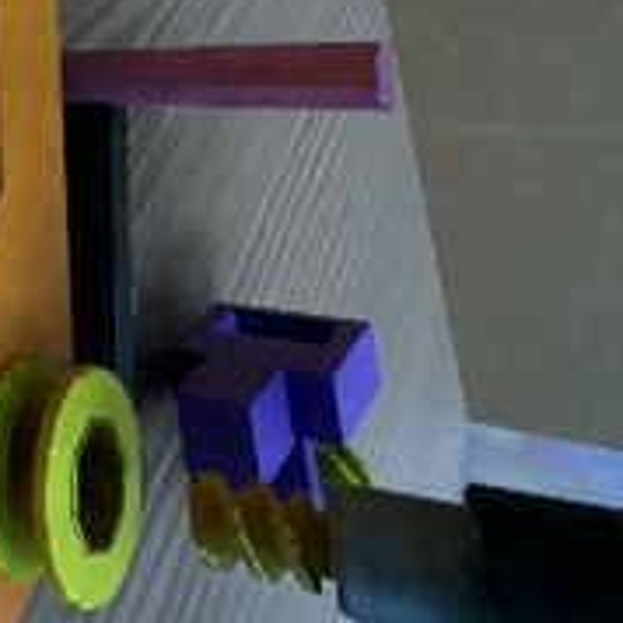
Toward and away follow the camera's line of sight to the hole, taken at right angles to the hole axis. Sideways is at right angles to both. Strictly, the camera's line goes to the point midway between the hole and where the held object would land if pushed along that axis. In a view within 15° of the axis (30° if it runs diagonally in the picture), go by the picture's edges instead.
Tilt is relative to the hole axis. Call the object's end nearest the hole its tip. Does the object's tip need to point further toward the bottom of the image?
No
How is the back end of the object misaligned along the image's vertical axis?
Tilted up
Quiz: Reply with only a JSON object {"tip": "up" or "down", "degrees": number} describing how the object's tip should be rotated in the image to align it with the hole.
{"tip": "up", "degrees": 5.5}
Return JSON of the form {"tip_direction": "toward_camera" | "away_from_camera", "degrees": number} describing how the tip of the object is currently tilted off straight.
{"tip_direction": "toward_camera", "degrees": 10.8}
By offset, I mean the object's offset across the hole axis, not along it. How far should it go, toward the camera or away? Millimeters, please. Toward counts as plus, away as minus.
-4.2 mm
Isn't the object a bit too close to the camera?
Yes
